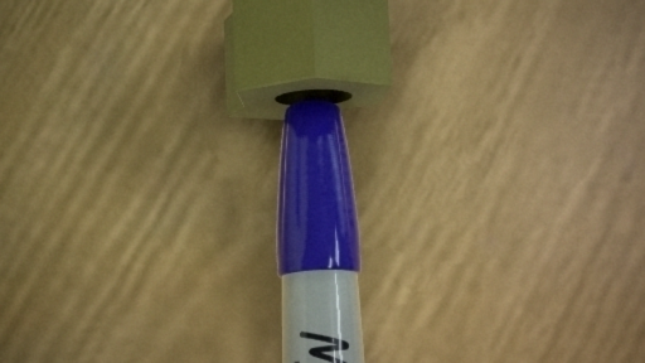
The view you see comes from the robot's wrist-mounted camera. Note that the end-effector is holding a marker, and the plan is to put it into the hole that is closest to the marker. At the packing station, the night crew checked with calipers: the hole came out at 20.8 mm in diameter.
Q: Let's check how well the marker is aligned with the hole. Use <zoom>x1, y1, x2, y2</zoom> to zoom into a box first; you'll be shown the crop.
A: <zoom>160, 43, 480, 363</zoom>
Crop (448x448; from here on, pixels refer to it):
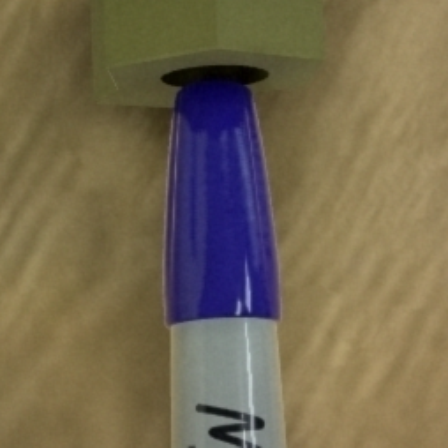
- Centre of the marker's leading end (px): (213, 96)
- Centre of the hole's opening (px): (214, 77)
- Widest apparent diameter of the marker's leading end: 79 px
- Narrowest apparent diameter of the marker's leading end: 31 px
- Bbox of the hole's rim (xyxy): [160, 64, 269, 88]
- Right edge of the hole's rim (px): (269, 74)
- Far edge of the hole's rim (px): (215, 88)
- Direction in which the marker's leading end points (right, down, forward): [-0.04, -0.96, 0.28]
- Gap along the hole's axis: 2.8 mm
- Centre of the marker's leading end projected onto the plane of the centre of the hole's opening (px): (213, 82)
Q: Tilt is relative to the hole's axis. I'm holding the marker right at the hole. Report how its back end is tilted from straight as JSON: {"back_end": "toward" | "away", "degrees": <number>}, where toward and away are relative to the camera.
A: {"back_end": "toward", "degrees": 12}
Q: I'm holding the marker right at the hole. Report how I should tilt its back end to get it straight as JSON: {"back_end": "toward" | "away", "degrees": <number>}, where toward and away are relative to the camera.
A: {"back_end": "away", "degrees": 12}
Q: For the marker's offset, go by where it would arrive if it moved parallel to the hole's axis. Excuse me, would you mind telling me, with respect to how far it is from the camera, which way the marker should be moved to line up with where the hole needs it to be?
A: Nearer the camera
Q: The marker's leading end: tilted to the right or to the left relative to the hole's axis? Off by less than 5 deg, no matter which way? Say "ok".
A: ok
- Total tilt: 12 deg
